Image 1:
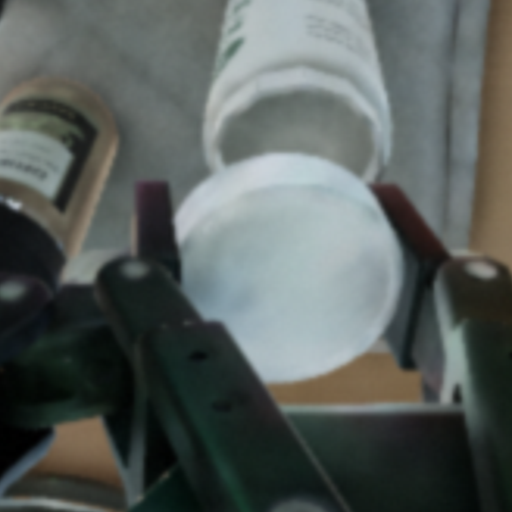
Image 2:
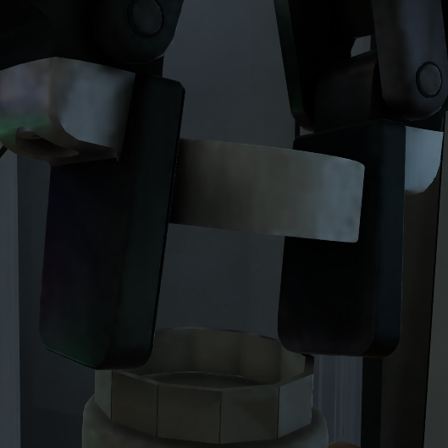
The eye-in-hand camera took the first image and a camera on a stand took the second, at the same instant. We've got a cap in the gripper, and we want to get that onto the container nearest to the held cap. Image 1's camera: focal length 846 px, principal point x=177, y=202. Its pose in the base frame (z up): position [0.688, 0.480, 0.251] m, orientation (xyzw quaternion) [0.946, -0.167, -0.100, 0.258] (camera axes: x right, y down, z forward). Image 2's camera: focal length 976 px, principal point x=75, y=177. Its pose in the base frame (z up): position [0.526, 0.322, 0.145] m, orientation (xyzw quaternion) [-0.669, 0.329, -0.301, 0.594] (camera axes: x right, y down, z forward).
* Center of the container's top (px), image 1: x=295, y=164
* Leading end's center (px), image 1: x=276, y=254
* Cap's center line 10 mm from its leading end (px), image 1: x=285, y=283
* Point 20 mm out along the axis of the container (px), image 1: x=297, y=217
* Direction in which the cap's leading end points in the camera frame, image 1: [-0.05, -0.47, 0.88]
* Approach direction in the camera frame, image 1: [0.10, -0.52, 0.85]
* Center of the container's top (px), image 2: x=204, y=355
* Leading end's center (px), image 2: x=218, y=227
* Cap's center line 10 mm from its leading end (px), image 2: x=225, y=163
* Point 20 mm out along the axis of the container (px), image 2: x=207, y=236
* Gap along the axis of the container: 22.7 mm
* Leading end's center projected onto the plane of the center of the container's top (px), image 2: x=214, y=369
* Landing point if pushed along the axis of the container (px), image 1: x=277, y=191
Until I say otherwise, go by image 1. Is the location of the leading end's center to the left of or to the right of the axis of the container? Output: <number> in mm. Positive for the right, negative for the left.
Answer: -3.9
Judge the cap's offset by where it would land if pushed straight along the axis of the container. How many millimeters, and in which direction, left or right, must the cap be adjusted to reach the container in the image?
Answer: 3.9 mm, right
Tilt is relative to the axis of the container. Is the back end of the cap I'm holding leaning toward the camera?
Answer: Yes.
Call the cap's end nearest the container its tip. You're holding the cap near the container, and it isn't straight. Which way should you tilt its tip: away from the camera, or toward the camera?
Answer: toward
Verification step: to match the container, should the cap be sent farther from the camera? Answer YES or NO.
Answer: NO
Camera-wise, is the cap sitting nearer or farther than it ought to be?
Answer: farther
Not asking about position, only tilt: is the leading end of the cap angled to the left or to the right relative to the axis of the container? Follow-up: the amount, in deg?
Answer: Left, 9°
